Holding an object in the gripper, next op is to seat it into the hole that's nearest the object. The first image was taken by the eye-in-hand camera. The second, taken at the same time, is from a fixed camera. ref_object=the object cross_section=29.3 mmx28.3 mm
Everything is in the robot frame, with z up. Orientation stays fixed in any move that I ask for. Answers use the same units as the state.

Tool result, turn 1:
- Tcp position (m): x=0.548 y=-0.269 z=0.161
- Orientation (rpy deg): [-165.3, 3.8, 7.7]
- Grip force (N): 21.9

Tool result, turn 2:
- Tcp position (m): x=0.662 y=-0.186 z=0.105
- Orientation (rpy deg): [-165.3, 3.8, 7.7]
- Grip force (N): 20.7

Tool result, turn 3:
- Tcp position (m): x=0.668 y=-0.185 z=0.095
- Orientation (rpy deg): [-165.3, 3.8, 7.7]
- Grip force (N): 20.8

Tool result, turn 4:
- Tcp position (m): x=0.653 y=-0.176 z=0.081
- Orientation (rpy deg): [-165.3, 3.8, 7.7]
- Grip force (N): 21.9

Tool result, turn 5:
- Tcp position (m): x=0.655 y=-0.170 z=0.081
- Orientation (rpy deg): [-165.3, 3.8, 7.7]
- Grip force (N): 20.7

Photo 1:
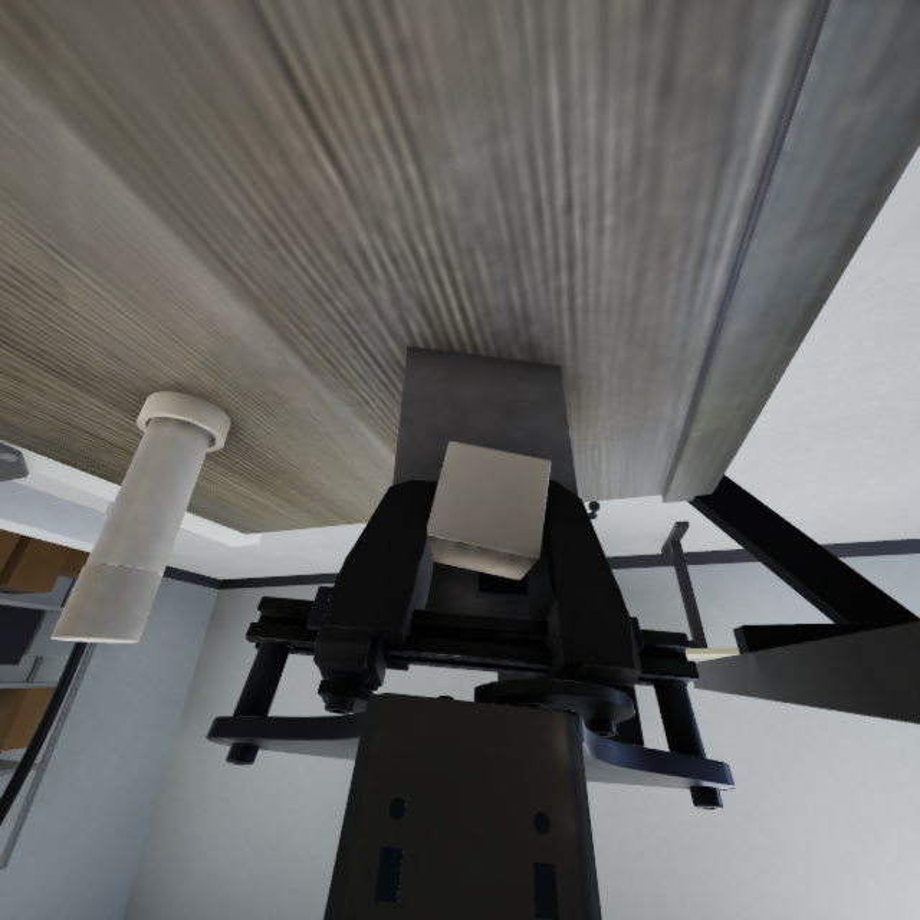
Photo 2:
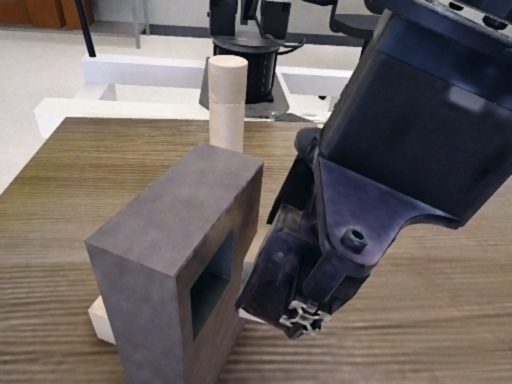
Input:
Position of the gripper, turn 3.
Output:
x=0.668 y=-0.185 z=0.095
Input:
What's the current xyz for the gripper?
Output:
x=0.655 y=-0.170 z=0.081
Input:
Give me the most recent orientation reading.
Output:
[-165.3, 3.8, 7.7]
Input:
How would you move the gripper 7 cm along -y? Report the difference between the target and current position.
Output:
x=0.000 y=-0.070 z=0.000
